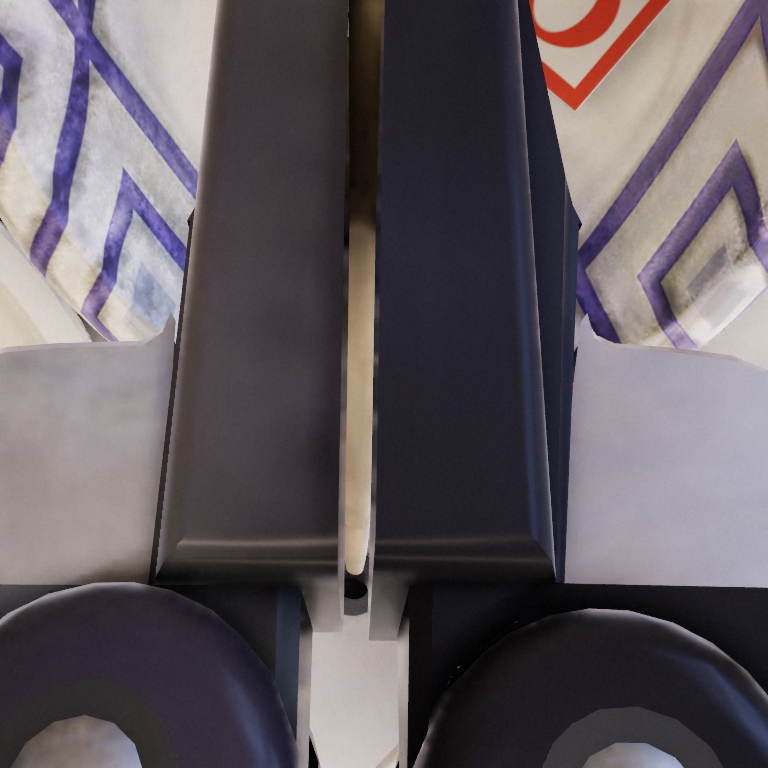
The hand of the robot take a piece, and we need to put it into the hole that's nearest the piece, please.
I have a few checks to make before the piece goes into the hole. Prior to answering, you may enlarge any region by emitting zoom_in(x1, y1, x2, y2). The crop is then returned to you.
zoom_in(320, 530, 420, 630)
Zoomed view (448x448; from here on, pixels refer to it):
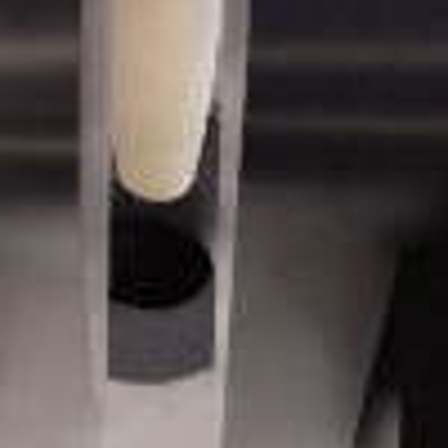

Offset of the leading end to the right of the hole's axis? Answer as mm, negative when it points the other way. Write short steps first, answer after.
Leading end at [155, 171], hole at [147, 238]
Gap along the axis ≈ 6.6 mm
Pushed straight in, it lands at [155, 193]
Its miss has a component of 7.4 px right
Scale that way ≈ 18.57 px/mm
Offset = 7.4 / 18.57 = 0.4 mm
Answer: 0.4

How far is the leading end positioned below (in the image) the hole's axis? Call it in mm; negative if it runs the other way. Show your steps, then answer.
Leading end at [155, 171], hole at [147, 238]
Gap along the axis ≈ 6.6 mm
Pushed straight in, it lands at [155, 193]
Its miss has a component of 44.7 px toward the top of the picture
Scale that way ≈ 18.75 px/mm
Offset = 44.7 / 18.75 = 2.4 mm
Answer: -2.4

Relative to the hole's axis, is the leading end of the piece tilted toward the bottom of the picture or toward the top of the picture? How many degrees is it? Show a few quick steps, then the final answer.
Leading end at [155, 171]
30 mm back along its center line: [160, 55]
If it were straight, that would be at [160, 47]
The difference has a component of 8.1 px toward the bottom of the picture
At about 21.99 px/mm, that's 8.1 / 21.99 = 0.4 mm
Its tail end leans asin(0.4 / 30) = 1° that way, so its leading end points toward the top of the picture
Answer: 1° up
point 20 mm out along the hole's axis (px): [149, 169]
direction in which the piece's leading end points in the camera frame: [-0.04, 0.37, 0.93]
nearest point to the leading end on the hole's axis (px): [147, 217]
